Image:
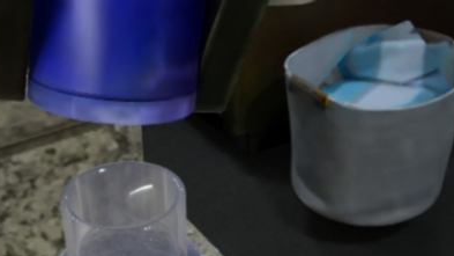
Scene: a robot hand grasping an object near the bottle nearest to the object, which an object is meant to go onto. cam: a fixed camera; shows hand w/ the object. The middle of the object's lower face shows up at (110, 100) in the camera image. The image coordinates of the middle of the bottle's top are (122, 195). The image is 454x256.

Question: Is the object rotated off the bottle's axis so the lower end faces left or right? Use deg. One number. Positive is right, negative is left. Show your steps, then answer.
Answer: Lower end at (110, 100)
10 mm back along its center line: (115, 45)
If it were straight, that would be at (106, 48)
The difference has a component of 9.5 px right
At about 5.68 px/mm, that's 9.5 / 5.68 = 1.7 mm
Its upper end leans asin(1.7 / 10) = 10° that way, so its lower end points left
Final answer: -10

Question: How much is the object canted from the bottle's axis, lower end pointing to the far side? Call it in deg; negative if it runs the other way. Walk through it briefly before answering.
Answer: If it were straight, the object would be seen about 63° from end-on
It's seen about 75° from end-on
Its upper end leans 75 - 63 = 12° to the far side, so its lower end points to the near side
Final answer: -12

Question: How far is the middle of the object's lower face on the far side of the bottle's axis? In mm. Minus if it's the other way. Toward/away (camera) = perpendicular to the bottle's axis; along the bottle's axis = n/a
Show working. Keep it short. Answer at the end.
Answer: Lower end at (110, 100), bottle at (122, 195)
Gap along the axis ≈ 20.8 mm
Pushed straight on, it lands at (119, 194)
Its miss has a component of 0.8 px to the far side
Scale that way ≈ 2.82 px/mm
Offset = 0.8 / 2.82 = 0.3 mm
Final answer: 0.3

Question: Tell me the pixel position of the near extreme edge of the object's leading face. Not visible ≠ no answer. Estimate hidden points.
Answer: (116, 125)

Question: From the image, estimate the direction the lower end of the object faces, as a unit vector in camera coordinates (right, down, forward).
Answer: [-0.07, 0.90, 0.44]

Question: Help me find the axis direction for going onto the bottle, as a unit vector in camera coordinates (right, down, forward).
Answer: [0.09, 0.78, 0.62]
